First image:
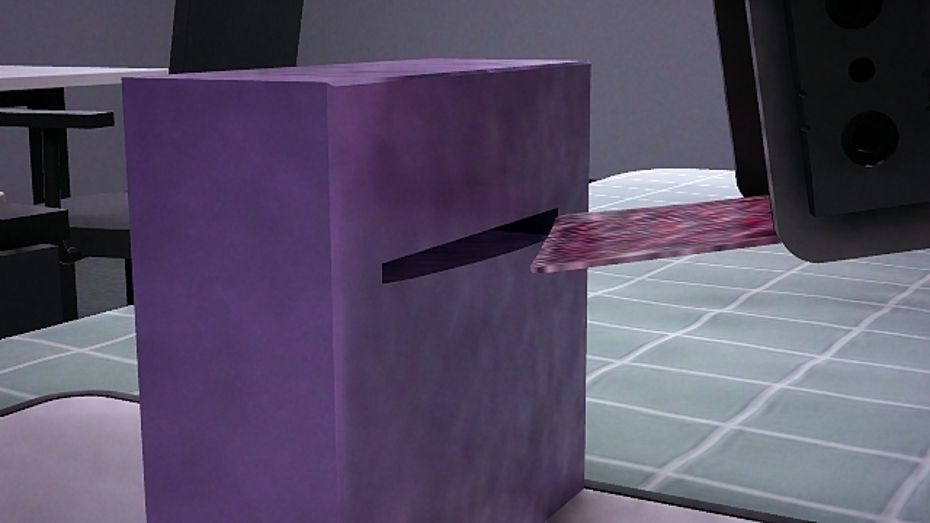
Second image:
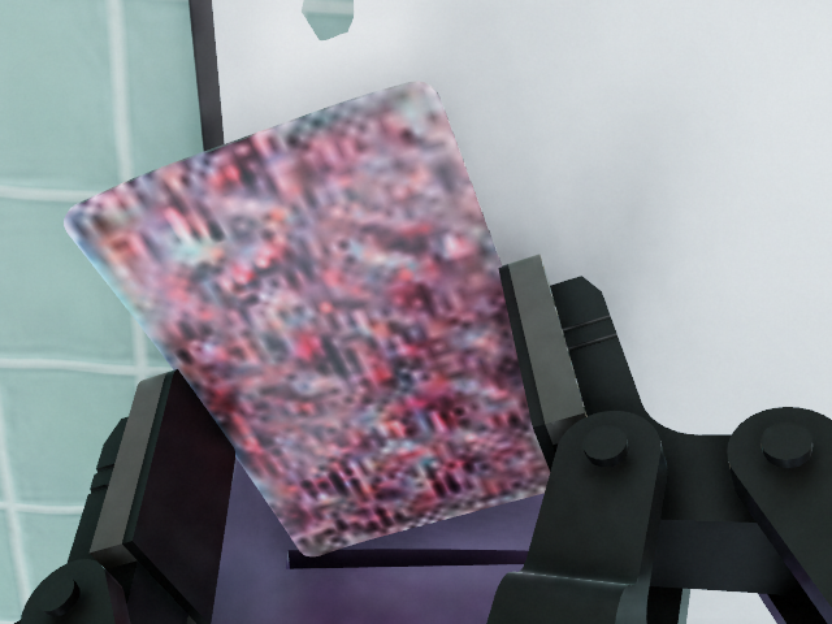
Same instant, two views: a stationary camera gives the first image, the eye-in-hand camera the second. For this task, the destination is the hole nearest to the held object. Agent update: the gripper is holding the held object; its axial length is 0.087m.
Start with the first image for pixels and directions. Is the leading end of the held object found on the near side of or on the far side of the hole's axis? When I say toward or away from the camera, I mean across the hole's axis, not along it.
near side
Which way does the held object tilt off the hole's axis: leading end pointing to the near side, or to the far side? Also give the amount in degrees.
near side, 19°
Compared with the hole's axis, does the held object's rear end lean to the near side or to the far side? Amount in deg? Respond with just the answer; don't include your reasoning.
far side, 19°
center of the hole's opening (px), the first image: (481, 247)
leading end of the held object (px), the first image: (544, 243)
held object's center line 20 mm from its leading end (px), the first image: (673, 227)
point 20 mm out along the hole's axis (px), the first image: (597, 258)
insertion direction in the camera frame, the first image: [-0.88, -0.09, 0.46]
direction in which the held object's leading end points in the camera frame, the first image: [-0.98, 0.12, 0.16]
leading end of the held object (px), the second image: (440, 519)
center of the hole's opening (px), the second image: (436, 556)
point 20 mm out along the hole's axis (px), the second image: (437, 479)
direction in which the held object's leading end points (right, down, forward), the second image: [0.34, 0.74, 0.58]
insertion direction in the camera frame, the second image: [0.00, 0.88, 0.48]
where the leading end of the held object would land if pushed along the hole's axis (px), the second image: (439, 562)
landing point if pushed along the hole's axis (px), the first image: (480, 237)
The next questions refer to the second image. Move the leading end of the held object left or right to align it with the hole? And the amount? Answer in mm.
left, 0.6 mm
